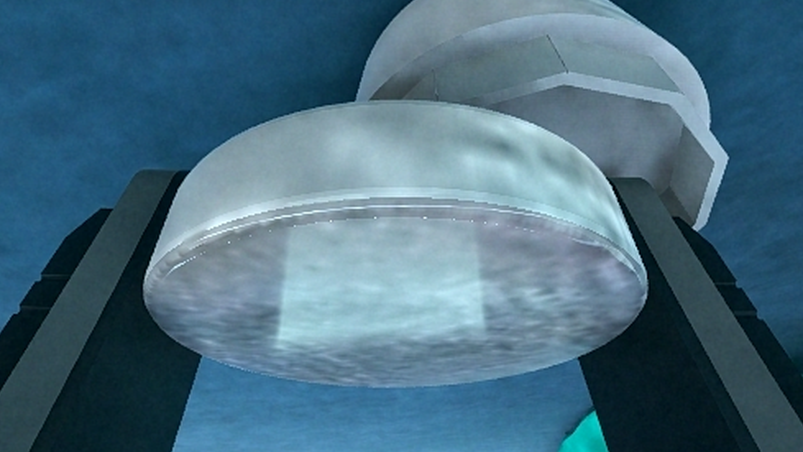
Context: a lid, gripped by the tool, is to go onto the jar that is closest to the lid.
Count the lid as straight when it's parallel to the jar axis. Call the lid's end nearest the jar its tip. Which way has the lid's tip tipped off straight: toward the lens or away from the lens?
Toward the lens, by 7°.
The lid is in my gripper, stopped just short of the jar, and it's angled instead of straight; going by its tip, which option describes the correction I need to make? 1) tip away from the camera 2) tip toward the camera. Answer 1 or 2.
1
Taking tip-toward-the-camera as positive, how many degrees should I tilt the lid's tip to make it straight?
-7 degrees
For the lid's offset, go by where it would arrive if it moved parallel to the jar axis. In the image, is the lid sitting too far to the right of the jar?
No
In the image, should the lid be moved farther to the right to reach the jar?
Yes
